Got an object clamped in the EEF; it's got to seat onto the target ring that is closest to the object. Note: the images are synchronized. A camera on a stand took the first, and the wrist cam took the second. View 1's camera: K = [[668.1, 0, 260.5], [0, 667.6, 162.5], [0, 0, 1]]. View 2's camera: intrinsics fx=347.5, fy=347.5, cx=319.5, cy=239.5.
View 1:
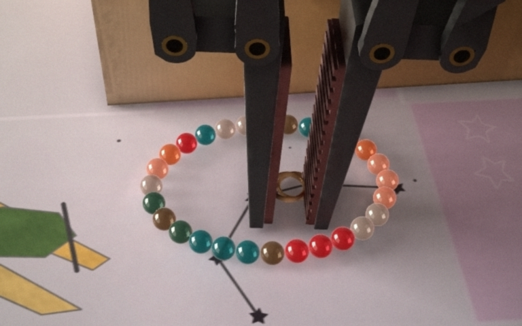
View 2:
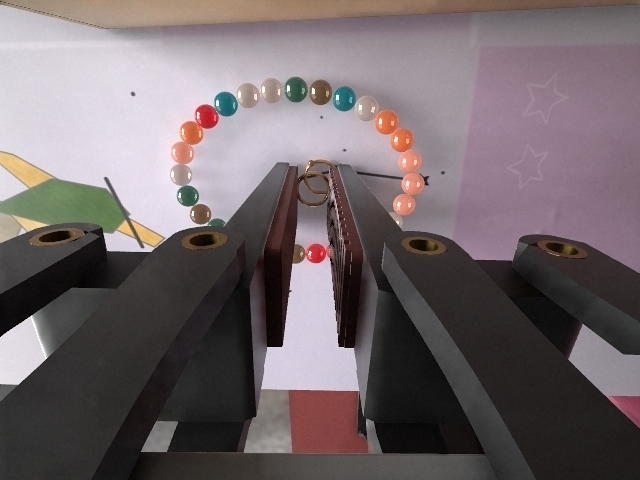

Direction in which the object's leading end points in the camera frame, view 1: [-0.06, 0.66, 0.75]
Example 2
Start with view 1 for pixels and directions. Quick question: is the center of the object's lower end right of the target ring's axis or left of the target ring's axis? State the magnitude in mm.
Left, 1.7 mm
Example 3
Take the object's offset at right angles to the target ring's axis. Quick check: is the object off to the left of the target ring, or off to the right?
It's off to the left.
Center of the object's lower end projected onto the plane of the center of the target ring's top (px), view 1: (288, 191)
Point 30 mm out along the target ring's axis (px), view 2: (315, 201)
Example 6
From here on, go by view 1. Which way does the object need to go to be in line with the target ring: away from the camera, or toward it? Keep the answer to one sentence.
It needs to go away from the camera.
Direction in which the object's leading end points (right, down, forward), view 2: [-0.02, -0.40, 0.92]
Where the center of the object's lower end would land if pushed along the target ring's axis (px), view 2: (314, 186)
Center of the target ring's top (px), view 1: (293, 183)
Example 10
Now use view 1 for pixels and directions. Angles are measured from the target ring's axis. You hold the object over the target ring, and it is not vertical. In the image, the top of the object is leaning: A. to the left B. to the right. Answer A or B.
B
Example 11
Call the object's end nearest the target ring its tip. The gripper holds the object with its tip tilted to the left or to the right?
The tip is tilted to the left.
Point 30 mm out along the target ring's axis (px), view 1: (296, 122)
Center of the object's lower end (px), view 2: (313, 187)
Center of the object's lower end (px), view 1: (288, 188)
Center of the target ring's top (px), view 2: (320, 177)
